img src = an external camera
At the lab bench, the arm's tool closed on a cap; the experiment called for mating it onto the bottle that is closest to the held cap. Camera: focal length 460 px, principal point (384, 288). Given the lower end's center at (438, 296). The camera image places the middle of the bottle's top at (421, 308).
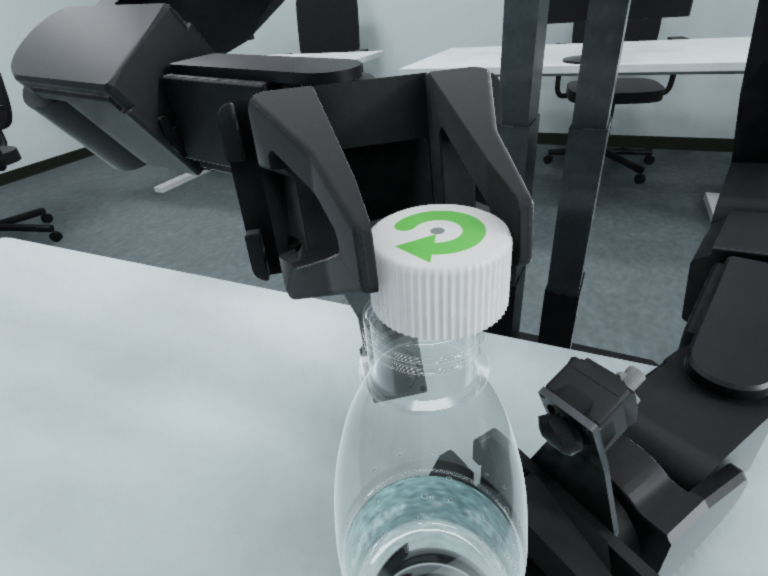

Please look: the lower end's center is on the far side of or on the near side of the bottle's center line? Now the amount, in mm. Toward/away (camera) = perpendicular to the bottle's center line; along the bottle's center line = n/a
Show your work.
Lower end at (438, 296), bottle at (421, 308)
Gap along the axis ≈ 2.0 mm
Pushed straight on, it lands at (438, 303)
Its miss has a component of 5.0 px to the far side
Scale that way ≈ 2.44 px/mm
Offset = 5.0 / 2.44 = 2.0 mm
Answer: 2.0 mm to the far side
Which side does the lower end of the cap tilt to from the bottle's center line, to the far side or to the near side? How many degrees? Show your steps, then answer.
If it were straight, the cap would be seen about 56° from end-on
It's seen about 55° from end-on
Its top leans 56 - 55 = 1° to the near side, so its lower end points to the far side
Answer: 1° to the far side
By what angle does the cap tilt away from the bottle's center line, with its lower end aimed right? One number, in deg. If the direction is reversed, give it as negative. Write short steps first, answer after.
Lower end at (438, 296)
10 mm back along its center line: (438, 259)
If it were straight, that would be at (438, 258)
The difference has a component of 0.4 px left
At about 4.55 px/mm, that's 0.4 / 4.55 = 0.1 mm
Its top leans asin(0.1 / 10) = 1° that way, so its lower end points right
Answer: +1
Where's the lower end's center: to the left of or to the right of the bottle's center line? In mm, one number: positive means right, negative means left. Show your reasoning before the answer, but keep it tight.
Lower end at (438, 296), bottle at (421, 308)
Gap along the axis ≈ 2.0 mm
Pushed straight on, it lands at (438, 303)
Its miss has a component of 17.7 px right
Scale that way ≈ 4.3 px/mm
Offset = 17.7 / 4.3 = 4.1 mm
Answer: +4.1
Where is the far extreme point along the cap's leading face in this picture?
(436, 261)
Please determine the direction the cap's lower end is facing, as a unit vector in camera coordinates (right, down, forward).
[0.08, 0.83, 0.55]
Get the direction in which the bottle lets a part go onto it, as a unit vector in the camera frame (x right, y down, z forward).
[0.07, 0.84, 0.53]
